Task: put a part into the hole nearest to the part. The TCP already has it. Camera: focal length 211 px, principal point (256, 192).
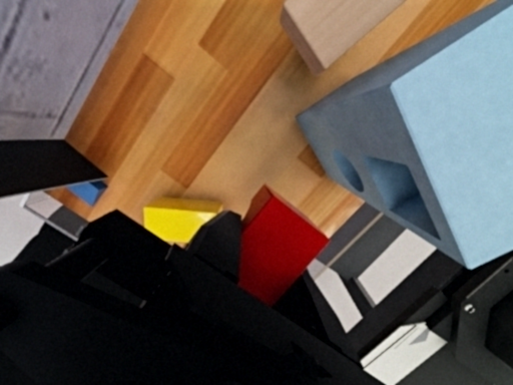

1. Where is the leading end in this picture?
(294, 208)

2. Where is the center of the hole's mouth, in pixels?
(395, 192)

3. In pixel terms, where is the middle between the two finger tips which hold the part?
(250, 251)

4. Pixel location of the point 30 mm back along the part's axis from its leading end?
(251, 258)

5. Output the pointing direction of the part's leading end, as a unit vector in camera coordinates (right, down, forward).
[0.63, -0.77, -0.11]

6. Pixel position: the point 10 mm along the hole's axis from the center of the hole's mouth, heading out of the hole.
(373, 205)

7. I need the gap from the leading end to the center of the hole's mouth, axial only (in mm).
38.0 mm

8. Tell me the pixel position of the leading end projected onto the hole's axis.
(313, 238)

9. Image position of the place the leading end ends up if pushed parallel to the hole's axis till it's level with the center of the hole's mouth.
(373, 160)

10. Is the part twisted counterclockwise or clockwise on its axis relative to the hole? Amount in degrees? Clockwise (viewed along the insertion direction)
Counterclockwise, 0.7 degrees

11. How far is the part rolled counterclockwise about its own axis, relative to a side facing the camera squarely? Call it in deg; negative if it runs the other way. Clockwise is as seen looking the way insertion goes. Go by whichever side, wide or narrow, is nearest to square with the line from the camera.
-21.3
